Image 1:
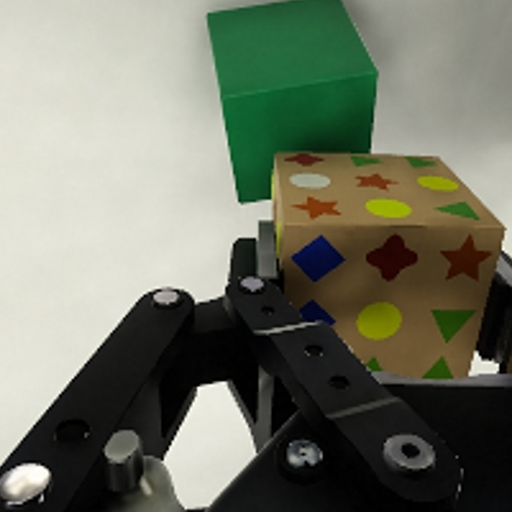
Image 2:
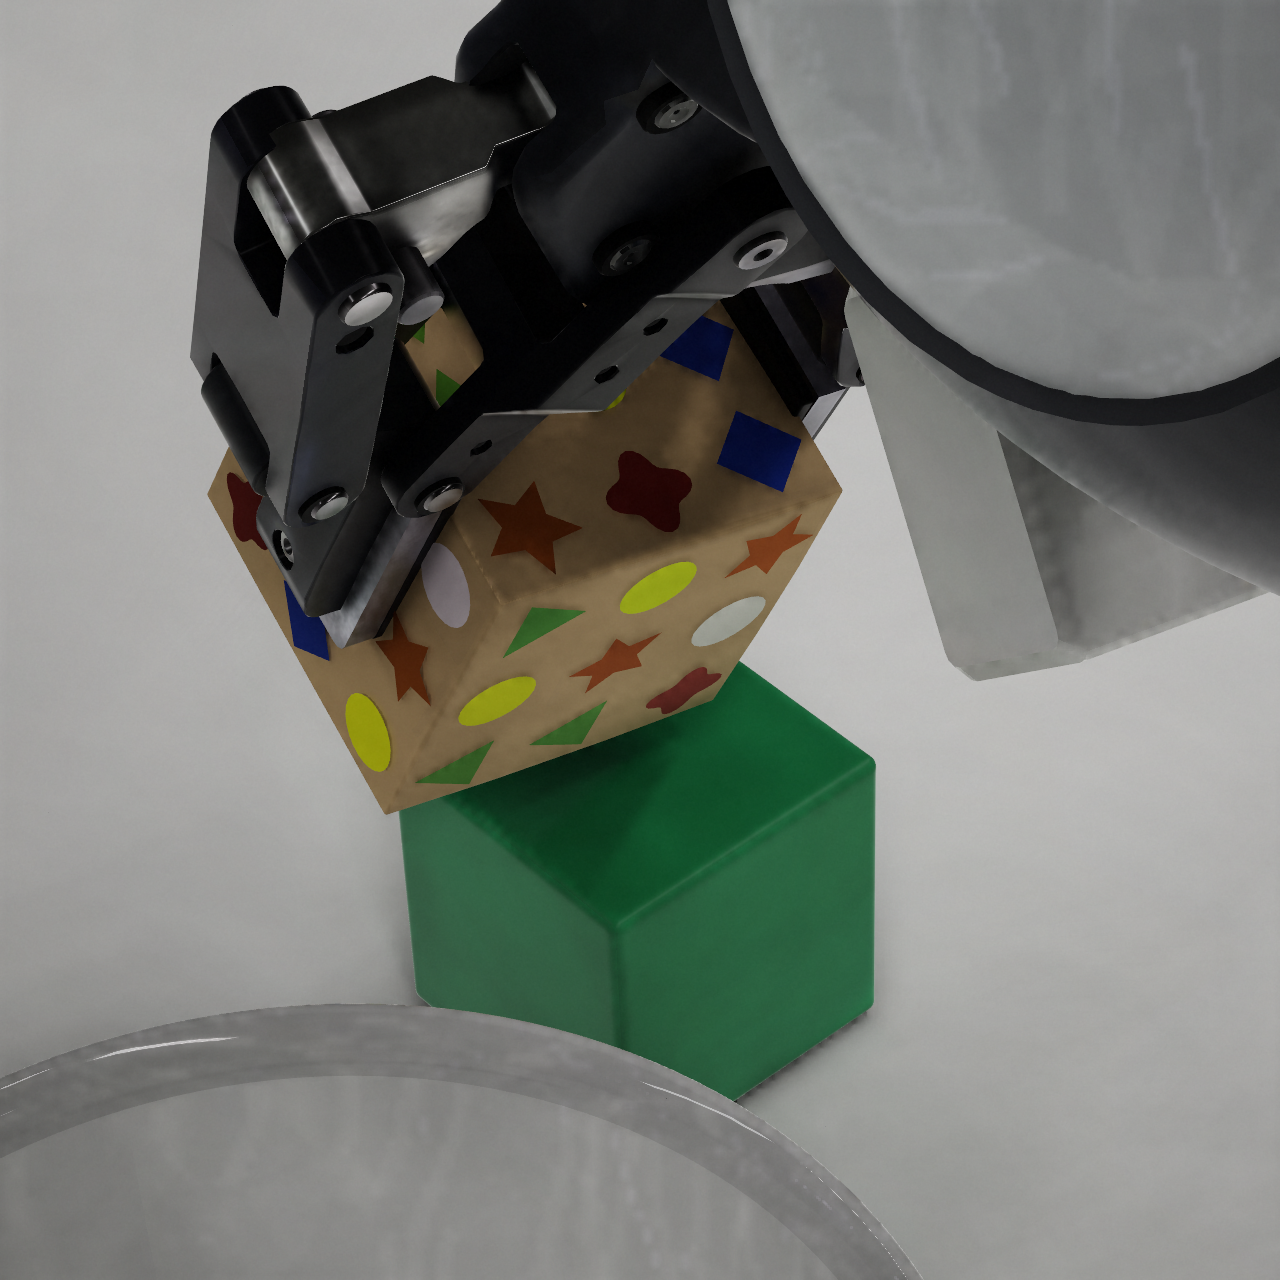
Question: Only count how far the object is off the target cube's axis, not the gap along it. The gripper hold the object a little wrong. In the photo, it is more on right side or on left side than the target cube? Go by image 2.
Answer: Left side
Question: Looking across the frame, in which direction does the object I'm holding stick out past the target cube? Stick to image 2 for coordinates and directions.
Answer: To the left.
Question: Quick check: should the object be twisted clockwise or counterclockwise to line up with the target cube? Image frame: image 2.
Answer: counterclockwise
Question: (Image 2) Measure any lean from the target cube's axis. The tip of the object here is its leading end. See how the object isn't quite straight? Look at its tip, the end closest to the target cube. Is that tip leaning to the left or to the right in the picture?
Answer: Left
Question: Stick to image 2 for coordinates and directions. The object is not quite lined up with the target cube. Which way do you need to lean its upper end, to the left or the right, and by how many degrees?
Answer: To the left, 19°
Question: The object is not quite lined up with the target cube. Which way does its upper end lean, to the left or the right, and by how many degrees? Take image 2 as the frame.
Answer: To the right, 19°
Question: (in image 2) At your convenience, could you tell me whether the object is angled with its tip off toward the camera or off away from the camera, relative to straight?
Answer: Away
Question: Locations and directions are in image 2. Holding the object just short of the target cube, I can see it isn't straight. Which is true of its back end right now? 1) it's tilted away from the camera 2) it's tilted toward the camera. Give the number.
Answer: 2
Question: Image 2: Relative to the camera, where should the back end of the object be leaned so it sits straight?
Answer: Away from the camera
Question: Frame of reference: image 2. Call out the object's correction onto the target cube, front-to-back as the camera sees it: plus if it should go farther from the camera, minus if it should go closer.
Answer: -10.5 mm
